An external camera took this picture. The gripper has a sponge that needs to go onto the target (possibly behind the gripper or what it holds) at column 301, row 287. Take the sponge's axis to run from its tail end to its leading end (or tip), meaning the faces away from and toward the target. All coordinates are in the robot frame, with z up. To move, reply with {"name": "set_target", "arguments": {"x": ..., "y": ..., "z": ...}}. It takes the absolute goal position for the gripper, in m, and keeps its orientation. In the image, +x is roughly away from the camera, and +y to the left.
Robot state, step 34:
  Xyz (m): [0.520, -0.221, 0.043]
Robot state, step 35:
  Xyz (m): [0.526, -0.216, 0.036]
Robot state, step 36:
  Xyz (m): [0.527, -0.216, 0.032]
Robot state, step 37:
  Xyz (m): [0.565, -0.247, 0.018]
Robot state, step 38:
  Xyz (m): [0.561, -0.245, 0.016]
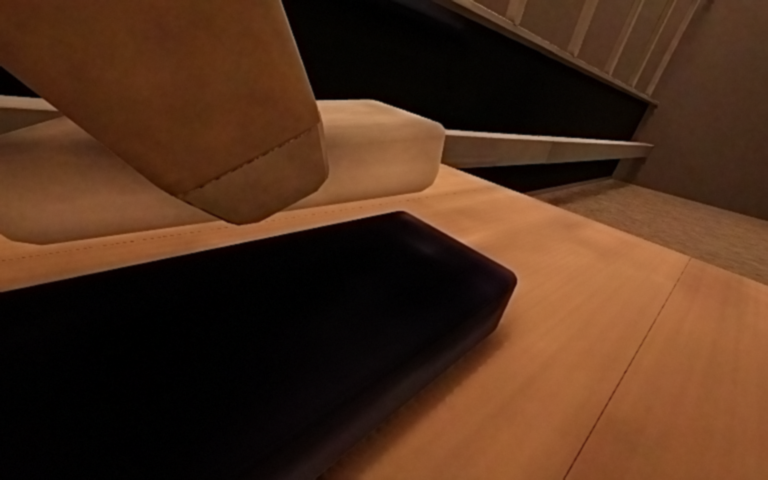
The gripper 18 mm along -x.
{"name": "set_target", "arguments": {"x": 0.543, "y": -0.245, "z": 0.016}}
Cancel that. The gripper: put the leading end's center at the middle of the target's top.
{"name": "set_target", "arguments": {"x": 0.526, "y": -0.259, "z": 0.000}}
